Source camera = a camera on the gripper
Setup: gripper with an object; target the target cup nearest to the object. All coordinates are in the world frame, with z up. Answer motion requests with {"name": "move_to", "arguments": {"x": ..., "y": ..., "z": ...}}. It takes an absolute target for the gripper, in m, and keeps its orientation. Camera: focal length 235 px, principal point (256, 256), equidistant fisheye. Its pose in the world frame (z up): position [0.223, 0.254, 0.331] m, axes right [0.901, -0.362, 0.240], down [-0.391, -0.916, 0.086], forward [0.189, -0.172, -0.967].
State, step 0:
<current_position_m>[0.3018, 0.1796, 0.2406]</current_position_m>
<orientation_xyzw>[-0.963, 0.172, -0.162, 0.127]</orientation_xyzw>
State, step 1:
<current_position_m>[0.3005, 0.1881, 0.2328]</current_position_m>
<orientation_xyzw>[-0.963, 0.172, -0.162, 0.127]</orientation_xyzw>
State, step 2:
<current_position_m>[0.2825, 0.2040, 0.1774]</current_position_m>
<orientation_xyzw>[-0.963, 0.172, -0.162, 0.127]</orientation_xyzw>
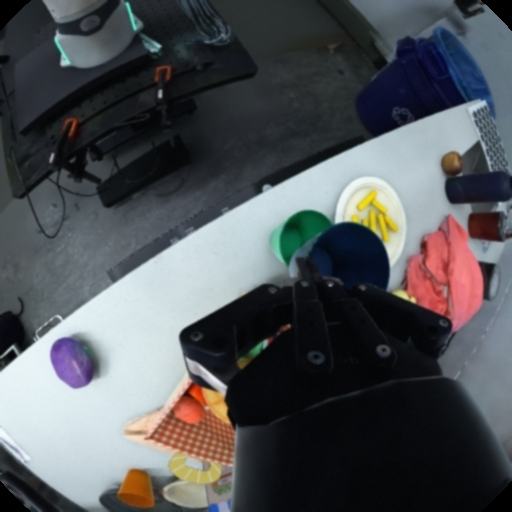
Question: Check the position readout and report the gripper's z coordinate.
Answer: 0.1774 m
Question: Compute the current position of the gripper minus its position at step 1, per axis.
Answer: [-0.0180, 0.0159, -0.0554]
